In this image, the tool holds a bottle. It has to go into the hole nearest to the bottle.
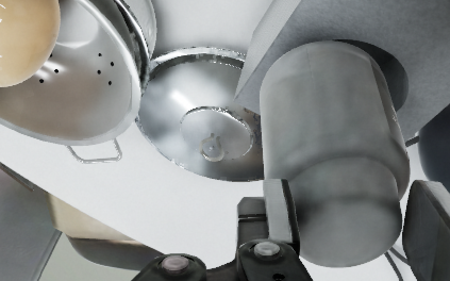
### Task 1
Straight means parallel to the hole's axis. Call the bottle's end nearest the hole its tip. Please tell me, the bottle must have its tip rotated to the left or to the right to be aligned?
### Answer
To the right.
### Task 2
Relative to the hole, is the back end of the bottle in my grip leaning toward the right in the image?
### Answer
Yes
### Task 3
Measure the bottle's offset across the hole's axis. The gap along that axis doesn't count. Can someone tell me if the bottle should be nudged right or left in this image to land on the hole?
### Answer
It should be nudged right.
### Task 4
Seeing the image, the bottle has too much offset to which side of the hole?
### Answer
The left
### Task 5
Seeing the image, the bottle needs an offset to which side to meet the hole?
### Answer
The right
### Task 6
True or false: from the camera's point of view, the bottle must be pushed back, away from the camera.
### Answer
True
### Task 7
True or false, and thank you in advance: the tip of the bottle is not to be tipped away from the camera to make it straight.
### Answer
True
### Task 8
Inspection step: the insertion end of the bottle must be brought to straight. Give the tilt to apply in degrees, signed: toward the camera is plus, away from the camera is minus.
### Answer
11°
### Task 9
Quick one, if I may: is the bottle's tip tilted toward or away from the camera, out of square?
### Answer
Away
